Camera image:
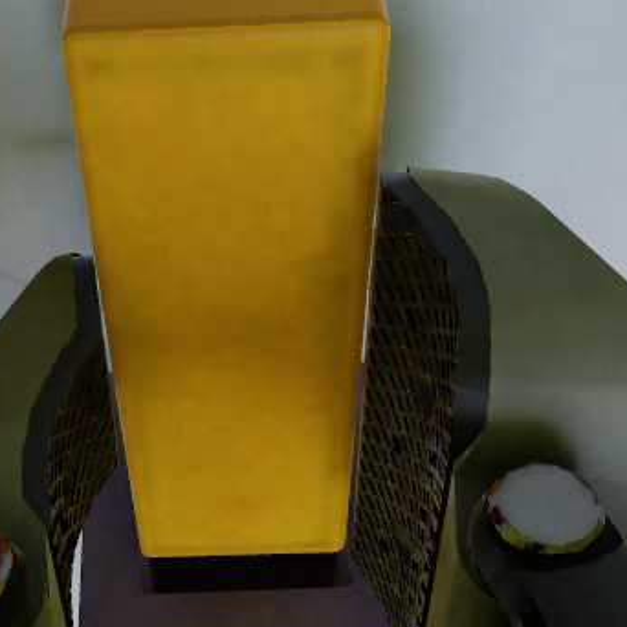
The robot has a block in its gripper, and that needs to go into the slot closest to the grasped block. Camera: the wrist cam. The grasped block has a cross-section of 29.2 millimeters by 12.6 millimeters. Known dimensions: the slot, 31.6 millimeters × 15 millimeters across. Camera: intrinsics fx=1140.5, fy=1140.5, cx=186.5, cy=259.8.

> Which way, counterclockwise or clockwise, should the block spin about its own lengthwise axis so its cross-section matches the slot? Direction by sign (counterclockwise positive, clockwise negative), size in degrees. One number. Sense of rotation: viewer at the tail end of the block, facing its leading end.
1
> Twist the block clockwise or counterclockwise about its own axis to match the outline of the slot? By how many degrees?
counterclockwise, 1 degree
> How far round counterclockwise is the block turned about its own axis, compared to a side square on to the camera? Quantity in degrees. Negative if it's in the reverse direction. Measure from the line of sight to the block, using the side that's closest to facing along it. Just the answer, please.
0
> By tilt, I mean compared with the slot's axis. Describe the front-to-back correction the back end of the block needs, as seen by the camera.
Leaning toward the camera
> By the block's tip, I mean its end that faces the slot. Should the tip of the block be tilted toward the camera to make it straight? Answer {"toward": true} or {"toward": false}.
{"toward": false}
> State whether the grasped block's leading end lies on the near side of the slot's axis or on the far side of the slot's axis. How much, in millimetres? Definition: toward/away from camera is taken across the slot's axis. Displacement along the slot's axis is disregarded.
0.0 mm
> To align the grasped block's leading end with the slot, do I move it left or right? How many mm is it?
right, 0.4 mm
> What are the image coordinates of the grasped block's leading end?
[241, 519]
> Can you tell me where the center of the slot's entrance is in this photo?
[244, 544]
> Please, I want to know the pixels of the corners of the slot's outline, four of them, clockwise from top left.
[141, 504], [343, 496], [354, 586], [140, 594]
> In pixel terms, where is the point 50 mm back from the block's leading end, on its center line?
[233, 286]
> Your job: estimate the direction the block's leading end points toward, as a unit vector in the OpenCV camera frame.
[0.05, 0.70, 0.71]
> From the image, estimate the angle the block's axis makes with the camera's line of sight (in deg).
32 degrees
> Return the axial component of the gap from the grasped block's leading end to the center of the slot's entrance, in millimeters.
7.8 mm
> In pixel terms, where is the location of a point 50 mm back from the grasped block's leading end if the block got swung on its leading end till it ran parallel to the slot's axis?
[237, 303]
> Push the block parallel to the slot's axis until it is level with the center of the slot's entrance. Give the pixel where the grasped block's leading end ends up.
[241, 544]
